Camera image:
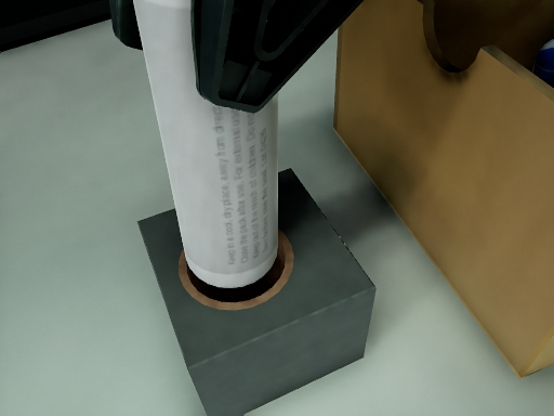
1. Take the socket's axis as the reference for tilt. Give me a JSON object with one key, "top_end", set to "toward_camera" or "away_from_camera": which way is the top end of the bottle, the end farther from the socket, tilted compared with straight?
{"top_end": "away_from_camera"}

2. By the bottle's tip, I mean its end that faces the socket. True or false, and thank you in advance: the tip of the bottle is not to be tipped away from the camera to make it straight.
False

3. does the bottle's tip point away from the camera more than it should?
no

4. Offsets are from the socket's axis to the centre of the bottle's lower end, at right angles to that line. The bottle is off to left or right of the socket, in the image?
Left

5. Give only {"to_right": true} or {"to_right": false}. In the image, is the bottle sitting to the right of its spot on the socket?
{"to_right": false}

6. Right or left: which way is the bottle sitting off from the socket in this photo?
left

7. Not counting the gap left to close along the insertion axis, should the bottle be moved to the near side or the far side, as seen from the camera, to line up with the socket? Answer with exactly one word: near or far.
near

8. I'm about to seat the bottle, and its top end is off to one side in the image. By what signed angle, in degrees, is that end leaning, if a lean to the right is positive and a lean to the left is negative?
3°

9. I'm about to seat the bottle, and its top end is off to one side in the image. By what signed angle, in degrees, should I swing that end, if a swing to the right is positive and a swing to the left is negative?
-3°
